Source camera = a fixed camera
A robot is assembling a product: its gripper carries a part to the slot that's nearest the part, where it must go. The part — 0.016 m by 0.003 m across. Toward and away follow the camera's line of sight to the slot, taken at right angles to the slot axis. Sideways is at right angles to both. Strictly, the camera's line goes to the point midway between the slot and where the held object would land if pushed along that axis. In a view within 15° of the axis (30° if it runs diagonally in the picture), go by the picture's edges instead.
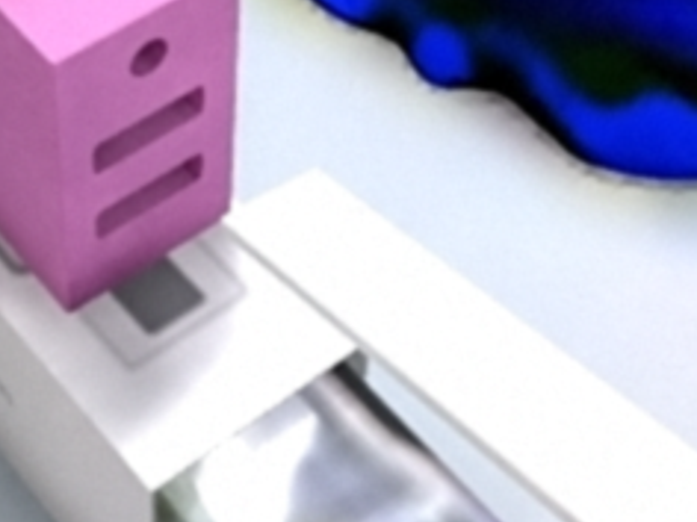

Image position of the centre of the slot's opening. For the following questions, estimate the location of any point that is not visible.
[149, 129]

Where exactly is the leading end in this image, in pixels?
[269, 200]

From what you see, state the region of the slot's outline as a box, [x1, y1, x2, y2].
[92, 82, 204, 177]

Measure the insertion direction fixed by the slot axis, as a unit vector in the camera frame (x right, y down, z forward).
[-0.59, -0.55, 0.60]

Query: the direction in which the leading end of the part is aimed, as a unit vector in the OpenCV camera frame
[-0.50, -0.33, 0.80]

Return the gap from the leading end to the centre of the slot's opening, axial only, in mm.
20 mm

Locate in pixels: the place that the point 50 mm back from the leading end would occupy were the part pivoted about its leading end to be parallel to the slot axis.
[543, 473]

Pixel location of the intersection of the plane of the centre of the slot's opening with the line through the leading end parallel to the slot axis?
[178, 109]

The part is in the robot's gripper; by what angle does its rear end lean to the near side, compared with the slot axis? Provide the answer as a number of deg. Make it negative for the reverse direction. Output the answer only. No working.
+17

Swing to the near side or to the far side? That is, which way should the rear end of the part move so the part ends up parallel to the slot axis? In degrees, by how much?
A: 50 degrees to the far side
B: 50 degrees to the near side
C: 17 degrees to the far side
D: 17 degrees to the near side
C

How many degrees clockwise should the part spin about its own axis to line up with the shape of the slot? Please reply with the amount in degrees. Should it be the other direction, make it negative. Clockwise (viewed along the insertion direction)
-1
